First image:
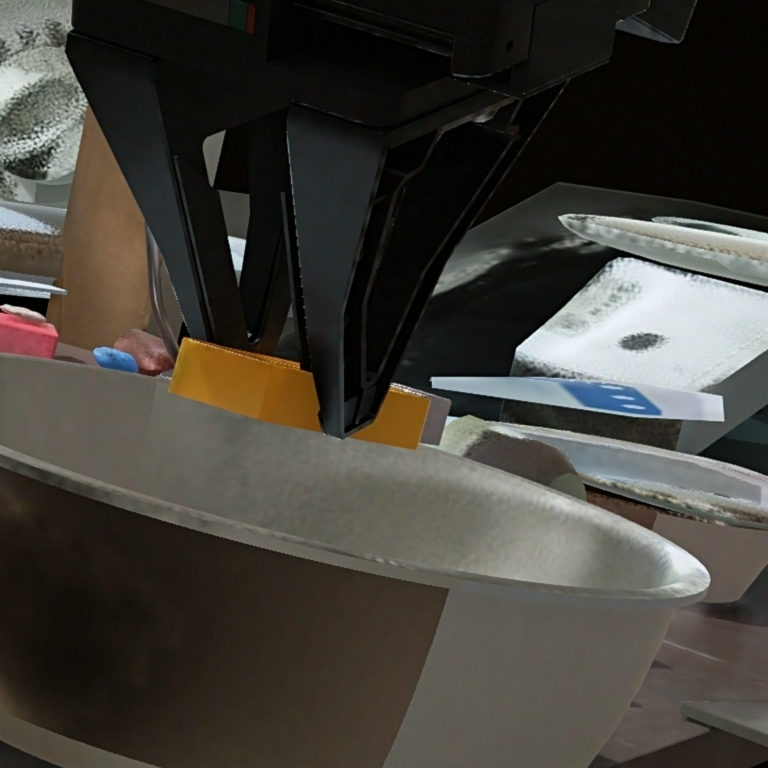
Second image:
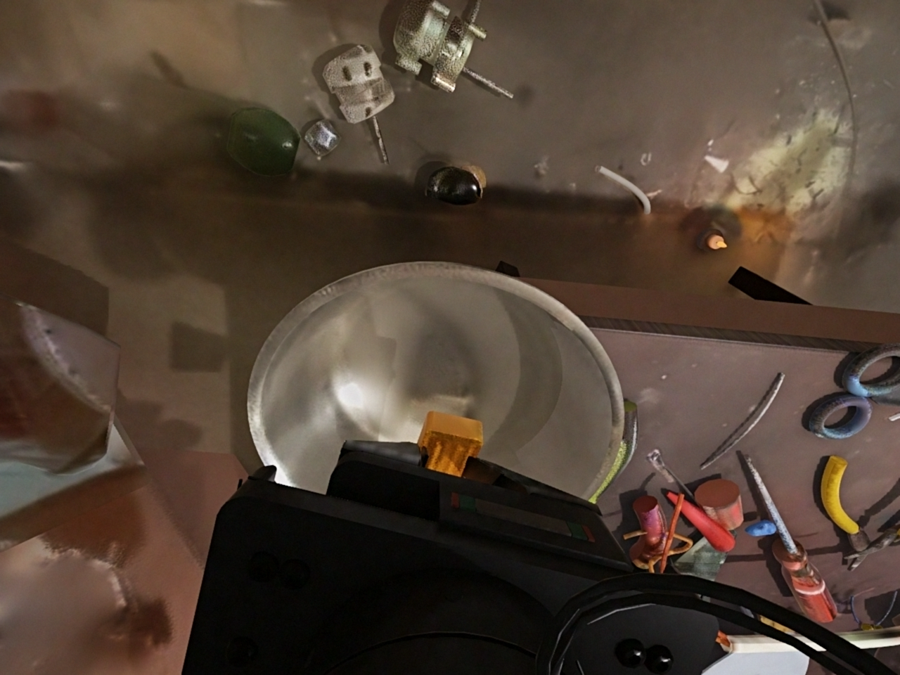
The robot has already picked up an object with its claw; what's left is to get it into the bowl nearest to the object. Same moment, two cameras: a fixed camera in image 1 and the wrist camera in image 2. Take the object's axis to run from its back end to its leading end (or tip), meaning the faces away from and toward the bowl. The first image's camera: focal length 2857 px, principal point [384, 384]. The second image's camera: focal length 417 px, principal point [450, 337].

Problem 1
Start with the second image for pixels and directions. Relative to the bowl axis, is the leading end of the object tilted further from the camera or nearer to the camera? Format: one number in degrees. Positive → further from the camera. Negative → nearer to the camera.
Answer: -5
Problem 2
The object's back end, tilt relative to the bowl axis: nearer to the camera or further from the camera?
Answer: Further
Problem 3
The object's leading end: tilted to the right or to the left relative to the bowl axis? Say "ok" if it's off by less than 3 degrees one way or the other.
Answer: ok
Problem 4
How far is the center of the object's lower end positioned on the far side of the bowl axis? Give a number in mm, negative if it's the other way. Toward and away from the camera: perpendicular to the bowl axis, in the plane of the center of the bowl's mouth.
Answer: 16.2
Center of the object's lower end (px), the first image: [321, 426]
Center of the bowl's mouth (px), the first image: [285, 467]
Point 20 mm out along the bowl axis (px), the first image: [309, 368]
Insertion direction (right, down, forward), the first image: [-0.24, 0.96, 0.11]
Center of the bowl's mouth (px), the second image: [434, 439]
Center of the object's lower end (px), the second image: [431, 477]
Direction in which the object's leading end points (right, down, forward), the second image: [0.03, -0.55, 0.83]
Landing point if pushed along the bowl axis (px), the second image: [432, 465]
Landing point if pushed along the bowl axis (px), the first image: [313, 462]
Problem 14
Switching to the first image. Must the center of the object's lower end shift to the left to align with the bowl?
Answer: Yes
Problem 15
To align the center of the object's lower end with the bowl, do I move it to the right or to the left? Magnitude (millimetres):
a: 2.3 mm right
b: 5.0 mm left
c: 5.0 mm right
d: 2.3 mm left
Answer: b
